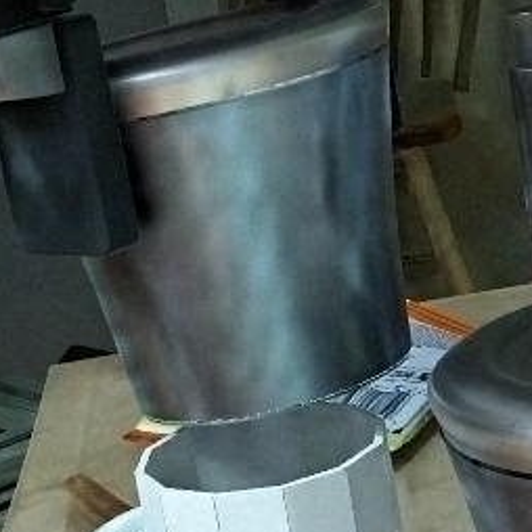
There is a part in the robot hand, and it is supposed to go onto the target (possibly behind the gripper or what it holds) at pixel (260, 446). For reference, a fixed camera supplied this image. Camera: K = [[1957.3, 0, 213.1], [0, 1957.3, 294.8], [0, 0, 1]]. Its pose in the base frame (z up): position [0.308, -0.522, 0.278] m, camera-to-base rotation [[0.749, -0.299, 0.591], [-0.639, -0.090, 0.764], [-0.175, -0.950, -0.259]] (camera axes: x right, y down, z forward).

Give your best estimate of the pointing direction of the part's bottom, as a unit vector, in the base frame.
[0.01, -0.08, -1.00]
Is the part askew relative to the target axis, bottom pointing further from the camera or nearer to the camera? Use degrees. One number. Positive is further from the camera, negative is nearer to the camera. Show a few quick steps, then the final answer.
Bottom at [275, 377]
50 mm back along its center line: [207, 96]
If it were straight, that would be at [225, 95]
The difference has a component of 2.7 px further from the camera
At about 0.97 px/mm, that's 2.7 / 0.97 = 2.8 mm
Its rear end leans asin(2.8 / 50) = 3° that way, so its bottom points nearer to the camera
Answer: -3
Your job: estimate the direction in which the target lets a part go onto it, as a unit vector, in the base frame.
[0.00, 0.00, -1.00]
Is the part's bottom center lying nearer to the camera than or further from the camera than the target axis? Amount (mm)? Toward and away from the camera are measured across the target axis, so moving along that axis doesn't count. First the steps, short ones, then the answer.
Bottom at [275, 377], target at [260, 446]
Gap along the axis ≈ 7.6 mm
Pushed straight on, it lands at [282, 418]
Its miss has a component of 23.3 px further from the camera
Scale that way ≈ 1.93 px/mm
Offset = 23.3 / 1.93 = 12.1 mm
Answer: 12.1 mm further
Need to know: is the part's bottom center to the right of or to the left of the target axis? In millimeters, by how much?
4.6 mm right
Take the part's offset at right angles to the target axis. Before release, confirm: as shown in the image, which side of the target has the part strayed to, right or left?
Right
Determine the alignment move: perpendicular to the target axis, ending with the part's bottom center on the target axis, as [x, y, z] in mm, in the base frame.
[-11.2, -6.5, 0.0]
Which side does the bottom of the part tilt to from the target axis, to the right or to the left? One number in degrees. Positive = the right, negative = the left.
3
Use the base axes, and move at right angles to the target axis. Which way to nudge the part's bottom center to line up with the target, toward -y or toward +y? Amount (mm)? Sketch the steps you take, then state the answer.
Move to the right ≈ -4.6 mm, along [0.78, -0.63, 0.00]
Move further from the camera ≈ -12.1 mm, along [0.63, 0.78, 0.00]
y: -4.6 × -0.63 + -12.1 × 0.78 = -6.5 mm
Answer: 6.5 mm -y
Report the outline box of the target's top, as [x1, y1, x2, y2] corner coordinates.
[137, 401, 384, 496]
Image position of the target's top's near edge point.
[267, 491]
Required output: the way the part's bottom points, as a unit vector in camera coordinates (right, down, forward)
[0.23, 0.95, 0.20]
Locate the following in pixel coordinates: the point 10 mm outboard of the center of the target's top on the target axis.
[250, 390]
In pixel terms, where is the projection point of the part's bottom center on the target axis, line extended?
[252, 403]
